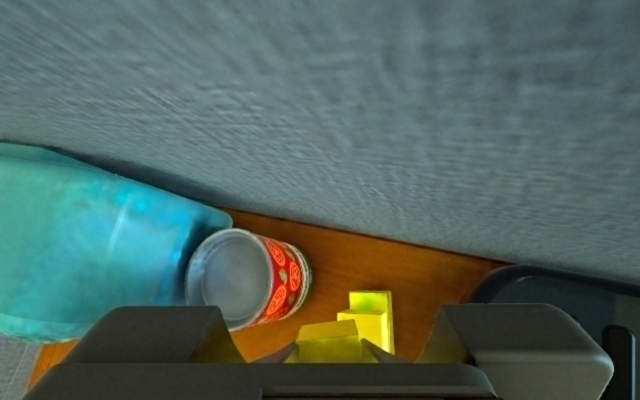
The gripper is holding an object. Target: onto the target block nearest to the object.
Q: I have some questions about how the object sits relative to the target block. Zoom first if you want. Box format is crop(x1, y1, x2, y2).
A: crop(270, 250, 420, 400)
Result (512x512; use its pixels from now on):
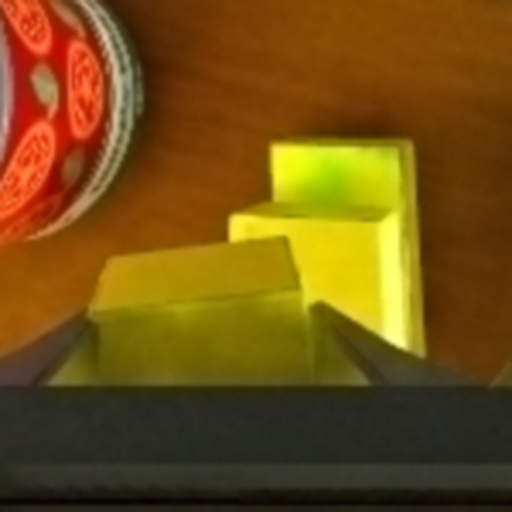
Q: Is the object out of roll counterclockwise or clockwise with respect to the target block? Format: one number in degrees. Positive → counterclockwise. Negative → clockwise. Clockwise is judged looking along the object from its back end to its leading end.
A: 6
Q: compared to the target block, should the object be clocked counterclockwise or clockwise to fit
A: clockwise
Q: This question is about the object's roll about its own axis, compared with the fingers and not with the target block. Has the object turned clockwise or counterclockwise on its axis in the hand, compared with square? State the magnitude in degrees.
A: counterclockwise, 6 degrees
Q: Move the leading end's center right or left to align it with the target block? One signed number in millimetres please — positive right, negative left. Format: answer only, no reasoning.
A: 9.9
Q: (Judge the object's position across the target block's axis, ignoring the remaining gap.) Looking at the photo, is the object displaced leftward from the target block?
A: Yes
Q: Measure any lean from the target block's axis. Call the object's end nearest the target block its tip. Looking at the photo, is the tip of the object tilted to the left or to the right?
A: To the left.
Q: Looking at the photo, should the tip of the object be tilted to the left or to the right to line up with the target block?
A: To the right.
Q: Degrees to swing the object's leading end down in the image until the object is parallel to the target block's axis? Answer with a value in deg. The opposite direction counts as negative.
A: 7
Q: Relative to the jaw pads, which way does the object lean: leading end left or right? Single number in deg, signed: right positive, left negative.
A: 0
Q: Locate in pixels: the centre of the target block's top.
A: (306, 307)
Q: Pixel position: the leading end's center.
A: (209, 339)
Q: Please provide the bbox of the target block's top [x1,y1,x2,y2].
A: [227, 213, 392, 410]
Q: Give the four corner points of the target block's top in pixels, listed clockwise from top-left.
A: (227, 213), (382, 218), (392, 410), (229, 395)
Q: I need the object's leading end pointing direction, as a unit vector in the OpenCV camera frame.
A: [0.04, 0.15, 0.99]
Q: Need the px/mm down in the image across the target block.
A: 6.0
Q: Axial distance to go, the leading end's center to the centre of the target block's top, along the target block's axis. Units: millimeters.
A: Can't tell exactly when looking along the axis: roughly 16 to 37 mm. A look from the side would help.
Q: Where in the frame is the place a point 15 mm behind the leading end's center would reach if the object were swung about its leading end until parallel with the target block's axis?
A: (181, 361)
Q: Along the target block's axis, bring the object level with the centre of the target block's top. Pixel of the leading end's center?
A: (253, 305)
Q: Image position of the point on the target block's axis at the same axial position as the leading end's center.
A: (271, 342)
